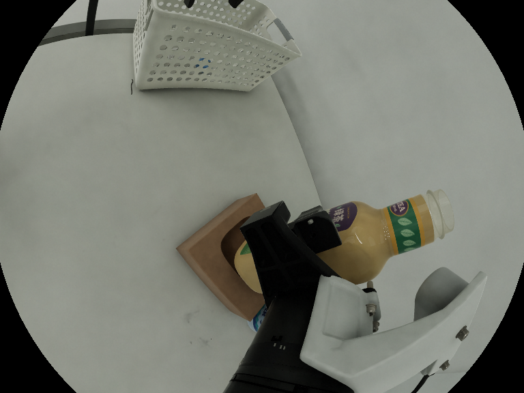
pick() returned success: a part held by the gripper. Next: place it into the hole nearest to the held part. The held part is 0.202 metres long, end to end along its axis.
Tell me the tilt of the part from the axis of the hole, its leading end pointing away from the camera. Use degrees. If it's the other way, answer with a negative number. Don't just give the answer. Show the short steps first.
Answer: Leading end at (255, 263)
50 mm back along its center line: (291, 257)
If it were straight, that would be at (286, 266)
The difference has a component of 5.3 px away from the camera
At about 0.66 px/mm, that's 5.3 / 0.66 = 8.0 mm
Its tail end leans asin(8.0 / 50) = 9° that way, so its leading end points towards the camera
Answer: -9
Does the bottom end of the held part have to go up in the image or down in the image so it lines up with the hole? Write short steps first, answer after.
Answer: Leading end at (255, 263), hole at (249, 247)
Gap along the axis ≈ 9.4 mm
Pushed straight in, it lands at (250, 262)
Its miss has a component of 14.6 px down in the image
Scale that way ≈ 0.81 px/mm
Offset = 14.6 / 0.81 = 18.0 mm
Answer: up
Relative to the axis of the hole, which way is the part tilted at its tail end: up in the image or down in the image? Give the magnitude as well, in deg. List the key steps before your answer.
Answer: Leading end at (255, 263)
50 mm back along its center line: (291, 257)
If it were straight, that would be at (286, 266)
The difference has a component of 9.2 px up in the image
At about 0.99 px/mm, that's 9.2 / 0.99 = 9.3 mm
Its tail end leans asin(9.3 / 50) = 11° that way, so its leading end points down in the image
Answer: up, 11 degrees
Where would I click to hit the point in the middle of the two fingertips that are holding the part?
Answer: (324, 242)
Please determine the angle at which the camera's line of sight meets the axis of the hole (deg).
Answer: 37 degrees
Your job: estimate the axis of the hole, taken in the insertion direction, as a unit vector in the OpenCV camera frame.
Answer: [-0.65, 0.20, 0.74]
